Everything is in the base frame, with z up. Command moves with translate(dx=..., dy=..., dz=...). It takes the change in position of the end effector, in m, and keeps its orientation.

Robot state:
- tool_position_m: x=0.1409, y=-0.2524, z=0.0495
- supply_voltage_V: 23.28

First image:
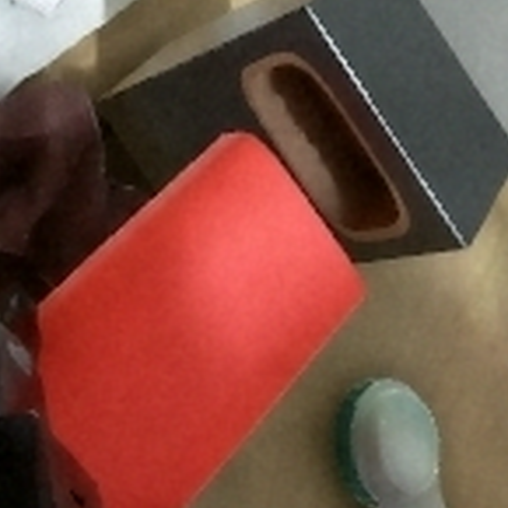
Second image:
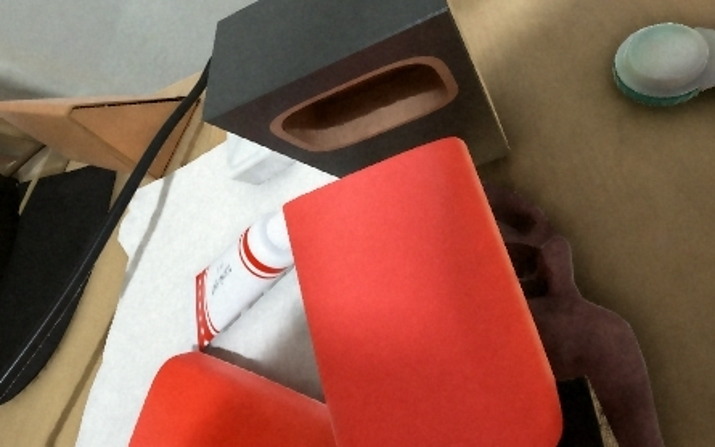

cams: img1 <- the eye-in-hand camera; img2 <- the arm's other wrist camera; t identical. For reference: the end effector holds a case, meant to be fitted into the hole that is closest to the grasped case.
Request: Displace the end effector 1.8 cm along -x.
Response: translate(dx=-0.0180, dy=0.0000, dz=0.0000)
